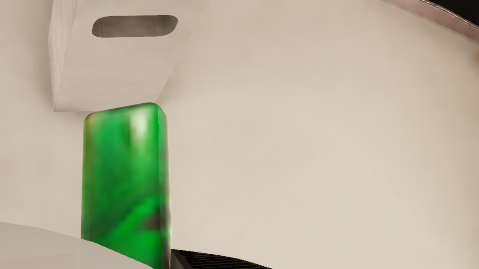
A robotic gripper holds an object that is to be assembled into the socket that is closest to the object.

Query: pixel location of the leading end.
x=125, y=111

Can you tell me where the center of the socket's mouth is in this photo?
x=134, y=26

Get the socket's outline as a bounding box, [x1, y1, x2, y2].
[92, 14, 178, 37]

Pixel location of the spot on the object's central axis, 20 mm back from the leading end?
x=124, y=178

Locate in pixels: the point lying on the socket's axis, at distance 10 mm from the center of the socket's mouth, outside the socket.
x=138, y=59

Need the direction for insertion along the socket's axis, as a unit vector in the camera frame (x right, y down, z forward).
[-0.09, -0.96, 0.26]

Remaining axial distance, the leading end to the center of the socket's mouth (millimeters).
24 mm

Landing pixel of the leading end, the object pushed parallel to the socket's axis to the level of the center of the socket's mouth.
x=116, y=34

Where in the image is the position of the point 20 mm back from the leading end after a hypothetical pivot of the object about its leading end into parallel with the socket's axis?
x=133, y=181

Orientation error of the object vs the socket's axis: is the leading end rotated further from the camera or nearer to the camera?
further

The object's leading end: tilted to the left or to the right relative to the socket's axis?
right

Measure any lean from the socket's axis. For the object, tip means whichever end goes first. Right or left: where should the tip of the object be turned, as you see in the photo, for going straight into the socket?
left

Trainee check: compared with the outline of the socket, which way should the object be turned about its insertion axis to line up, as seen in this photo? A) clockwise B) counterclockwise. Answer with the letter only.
A

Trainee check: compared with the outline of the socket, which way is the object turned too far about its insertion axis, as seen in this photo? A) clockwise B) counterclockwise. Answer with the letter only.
B

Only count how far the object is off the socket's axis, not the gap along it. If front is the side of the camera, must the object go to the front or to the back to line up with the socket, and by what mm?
To the front, 3 mm.

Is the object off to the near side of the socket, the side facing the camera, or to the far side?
far

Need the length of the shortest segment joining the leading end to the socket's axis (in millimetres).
6
